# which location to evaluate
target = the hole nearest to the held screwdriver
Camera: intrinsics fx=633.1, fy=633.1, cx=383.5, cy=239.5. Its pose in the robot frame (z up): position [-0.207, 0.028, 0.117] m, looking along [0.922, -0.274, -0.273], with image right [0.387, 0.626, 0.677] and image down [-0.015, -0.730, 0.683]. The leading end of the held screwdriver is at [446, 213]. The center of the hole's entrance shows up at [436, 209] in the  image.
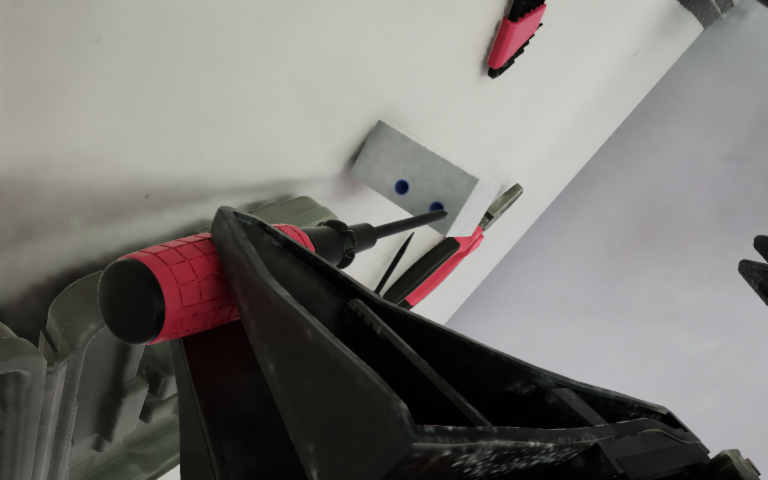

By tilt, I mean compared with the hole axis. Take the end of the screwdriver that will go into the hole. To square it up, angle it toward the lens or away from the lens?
Away from the lens
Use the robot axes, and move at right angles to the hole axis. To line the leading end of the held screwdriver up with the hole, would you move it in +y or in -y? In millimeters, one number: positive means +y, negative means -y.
-3
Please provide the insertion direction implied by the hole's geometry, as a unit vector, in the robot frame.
[1.00, 0.00, 0.00]
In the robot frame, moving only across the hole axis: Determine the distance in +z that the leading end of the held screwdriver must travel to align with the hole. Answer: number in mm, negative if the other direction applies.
-5
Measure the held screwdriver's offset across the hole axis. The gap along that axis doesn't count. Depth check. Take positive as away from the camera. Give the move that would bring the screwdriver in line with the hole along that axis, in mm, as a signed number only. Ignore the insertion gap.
+6
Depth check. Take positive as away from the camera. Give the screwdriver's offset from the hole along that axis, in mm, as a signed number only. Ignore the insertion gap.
-6
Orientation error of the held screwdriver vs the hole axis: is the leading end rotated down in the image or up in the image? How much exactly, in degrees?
Up, 8.4°
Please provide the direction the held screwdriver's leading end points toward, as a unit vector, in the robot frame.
[0.98, 0.18, -0.01]
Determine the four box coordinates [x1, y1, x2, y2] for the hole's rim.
[430, 202, 443, 216]
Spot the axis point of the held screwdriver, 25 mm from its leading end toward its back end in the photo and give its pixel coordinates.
[420, 220]
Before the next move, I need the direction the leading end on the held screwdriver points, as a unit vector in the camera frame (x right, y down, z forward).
[0.49, -0.15, 0.86]
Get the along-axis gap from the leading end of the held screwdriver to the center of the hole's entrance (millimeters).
4 mm
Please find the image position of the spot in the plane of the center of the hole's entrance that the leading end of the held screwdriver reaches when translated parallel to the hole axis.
[449, 213]
